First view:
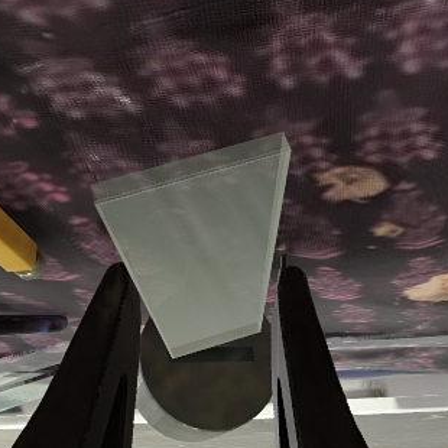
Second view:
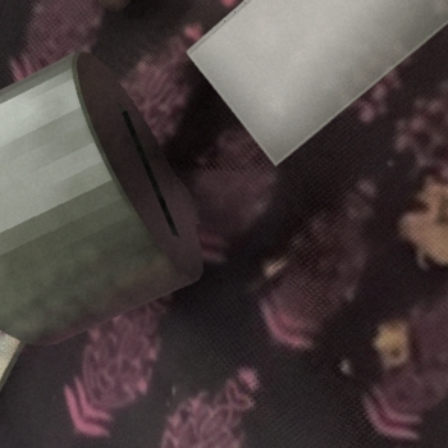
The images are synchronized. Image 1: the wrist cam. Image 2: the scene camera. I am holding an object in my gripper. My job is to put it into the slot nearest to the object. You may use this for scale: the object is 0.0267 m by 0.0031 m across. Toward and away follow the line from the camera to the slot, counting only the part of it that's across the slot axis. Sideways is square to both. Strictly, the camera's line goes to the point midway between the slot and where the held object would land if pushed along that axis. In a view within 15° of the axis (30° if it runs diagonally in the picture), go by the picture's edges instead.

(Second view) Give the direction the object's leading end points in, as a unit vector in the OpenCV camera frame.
[-0.78, 0.62, 0.10]
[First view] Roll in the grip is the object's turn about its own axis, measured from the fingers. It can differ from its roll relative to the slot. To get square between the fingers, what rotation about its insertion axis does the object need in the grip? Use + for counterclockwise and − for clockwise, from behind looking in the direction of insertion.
-17°
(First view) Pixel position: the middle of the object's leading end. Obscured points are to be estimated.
(215, 340)
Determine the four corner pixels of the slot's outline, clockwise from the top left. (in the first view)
(168, 347), (253, 346), (254, 361), (168, 362)
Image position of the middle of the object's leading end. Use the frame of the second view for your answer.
(232, 111)
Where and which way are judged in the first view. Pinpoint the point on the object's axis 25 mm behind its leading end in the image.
(212, 318)
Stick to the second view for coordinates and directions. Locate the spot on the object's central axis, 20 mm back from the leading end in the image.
(313, 41)
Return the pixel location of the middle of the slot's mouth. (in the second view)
(149, 170)
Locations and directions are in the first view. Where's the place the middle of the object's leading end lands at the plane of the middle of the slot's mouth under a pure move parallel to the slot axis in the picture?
(201, 355)
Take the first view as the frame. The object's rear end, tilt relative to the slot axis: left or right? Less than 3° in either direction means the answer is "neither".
Left
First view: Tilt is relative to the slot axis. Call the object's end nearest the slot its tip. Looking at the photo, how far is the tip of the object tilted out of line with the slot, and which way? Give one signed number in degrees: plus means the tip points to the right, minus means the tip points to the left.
15°
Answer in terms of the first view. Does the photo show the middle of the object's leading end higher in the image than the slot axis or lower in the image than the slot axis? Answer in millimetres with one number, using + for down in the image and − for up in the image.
+0.4
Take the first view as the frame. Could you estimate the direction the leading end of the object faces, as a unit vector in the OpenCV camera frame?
[0.04, 0.42, 0.91]
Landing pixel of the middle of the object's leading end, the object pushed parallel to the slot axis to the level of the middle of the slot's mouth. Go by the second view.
(141, 154)
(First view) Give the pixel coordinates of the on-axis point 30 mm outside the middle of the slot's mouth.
(235, 330)
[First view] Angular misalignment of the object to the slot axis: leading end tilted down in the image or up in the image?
Up
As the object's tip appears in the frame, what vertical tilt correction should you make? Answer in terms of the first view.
Tip tilted down
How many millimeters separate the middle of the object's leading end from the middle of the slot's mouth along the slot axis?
19.6 mm
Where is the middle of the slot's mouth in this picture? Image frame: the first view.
(211, 354)
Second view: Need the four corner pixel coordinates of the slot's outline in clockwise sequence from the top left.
(116, 101), (126, 110), (180, 238), (172, 234)
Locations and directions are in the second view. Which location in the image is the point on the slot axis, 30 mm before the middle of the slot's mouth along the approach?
(288, 104)
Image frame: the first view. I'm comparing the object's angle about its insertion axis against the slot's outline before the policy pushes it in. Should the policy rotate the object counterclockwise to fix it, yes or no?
No.
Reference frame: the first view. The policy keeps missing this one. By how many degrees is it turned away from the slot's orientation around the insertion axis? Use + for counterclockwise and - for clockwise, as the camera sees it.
13°
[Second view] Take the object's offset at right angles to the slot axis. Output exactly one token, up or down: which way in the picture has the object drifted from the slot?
up
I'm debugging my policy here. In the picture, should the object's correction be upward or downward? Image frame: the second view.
Downward
